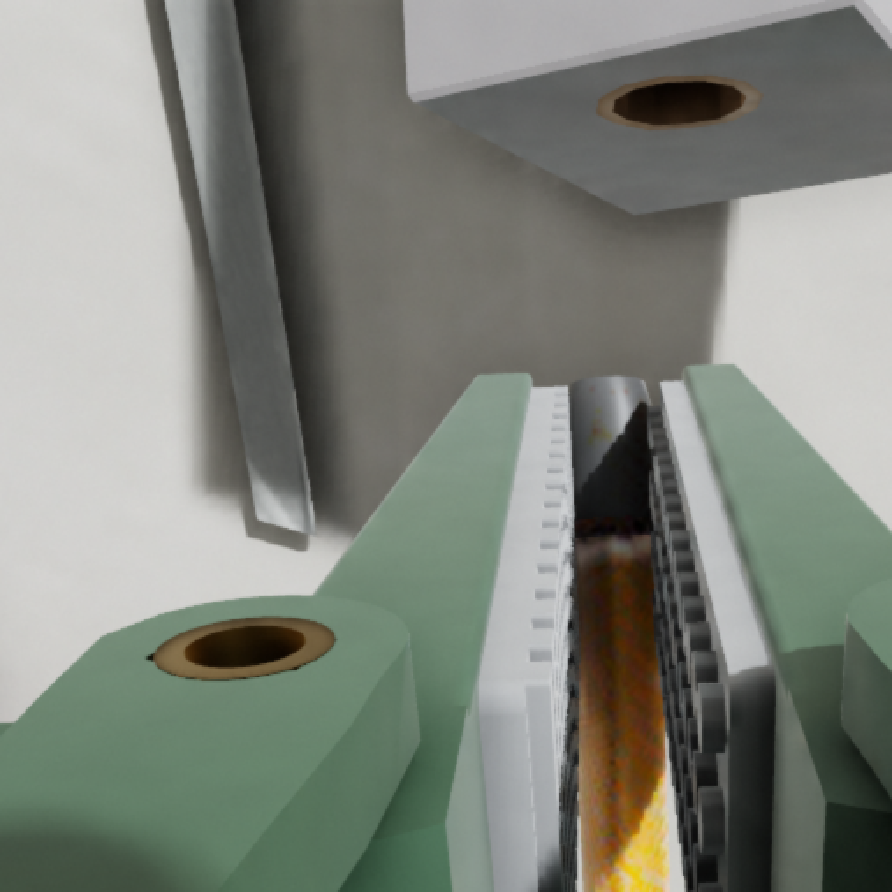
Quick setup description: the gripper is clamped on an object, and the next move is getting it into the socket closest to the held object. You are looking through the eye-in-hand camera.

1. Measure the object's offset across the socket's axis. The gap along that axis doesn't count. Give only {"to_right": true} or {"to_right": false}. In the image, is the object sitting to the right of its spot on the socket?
{"to_right": false}
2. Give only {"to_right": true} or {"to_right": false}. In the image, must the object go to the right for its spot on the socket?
{"to_right": true}
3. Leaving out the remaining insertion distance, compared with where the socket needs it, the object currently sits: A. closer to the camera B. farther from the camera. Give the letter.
A
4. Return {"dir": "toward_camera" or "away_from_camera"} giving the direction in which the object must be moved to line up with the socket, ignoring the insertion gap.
{"dir": "away_from_camera"}
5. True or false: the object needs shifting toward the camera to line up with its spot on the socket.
False
